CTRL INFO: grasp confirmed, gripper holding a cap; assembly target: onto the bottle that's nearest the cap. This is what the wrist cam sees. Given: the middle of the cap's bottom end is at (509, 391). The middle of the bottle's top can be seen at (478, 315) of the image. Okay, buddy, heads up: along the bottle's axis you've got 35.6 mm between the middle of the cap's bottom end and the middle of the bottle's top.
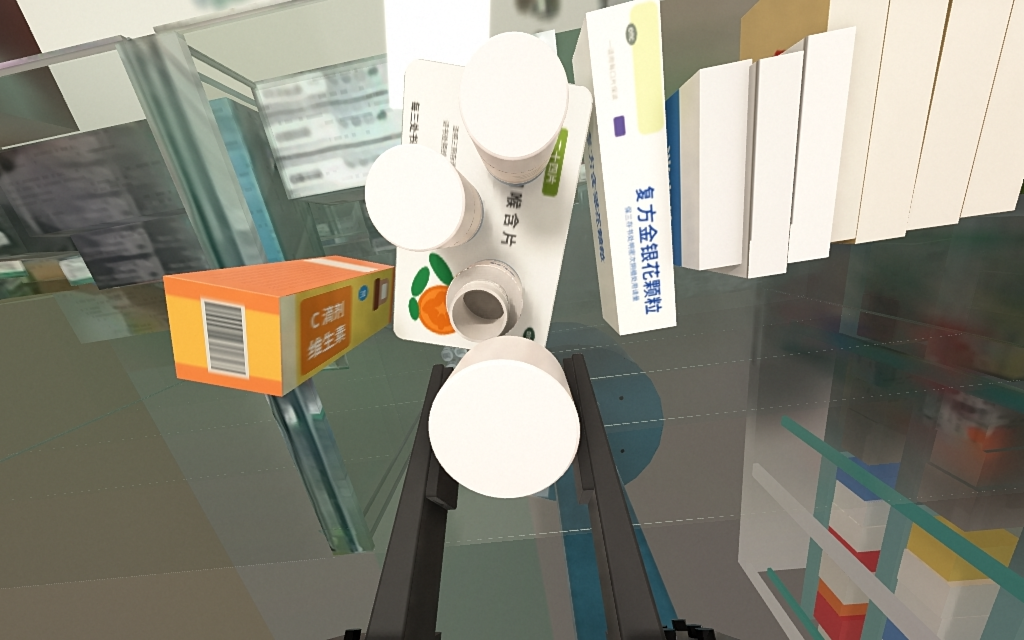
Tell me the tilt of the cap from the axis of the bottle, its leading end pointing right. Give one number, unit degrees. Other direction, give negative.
2.7

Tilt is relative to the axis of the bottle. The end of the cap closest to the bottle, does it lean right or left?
It leans right.

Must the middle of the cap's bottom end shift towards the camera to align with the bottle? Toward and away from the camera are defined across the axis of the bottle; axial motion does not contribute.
yes

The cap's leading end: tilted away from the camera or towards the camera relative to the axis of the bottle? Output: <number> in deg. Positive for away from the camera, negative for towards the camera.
4.8

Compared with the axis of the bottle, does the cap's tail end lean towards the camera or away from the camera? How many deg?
4.8° towards

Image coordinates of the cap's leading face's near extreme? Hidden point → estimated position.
(524, 337)

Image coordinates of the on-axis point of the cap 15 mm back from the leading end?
(506, 412)

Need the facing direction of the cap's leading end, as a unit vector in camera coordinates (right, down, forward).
[0.05, -0.19, 0.98]

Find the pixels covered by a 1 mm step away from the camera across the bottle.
2.1

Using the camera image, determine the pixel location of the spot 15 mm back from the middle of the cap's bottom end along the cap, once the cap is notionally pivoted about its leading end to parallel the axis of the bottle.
(507, 416)

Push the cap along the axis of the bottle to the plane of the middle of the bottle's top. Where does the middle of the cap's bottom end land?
(512, 352)
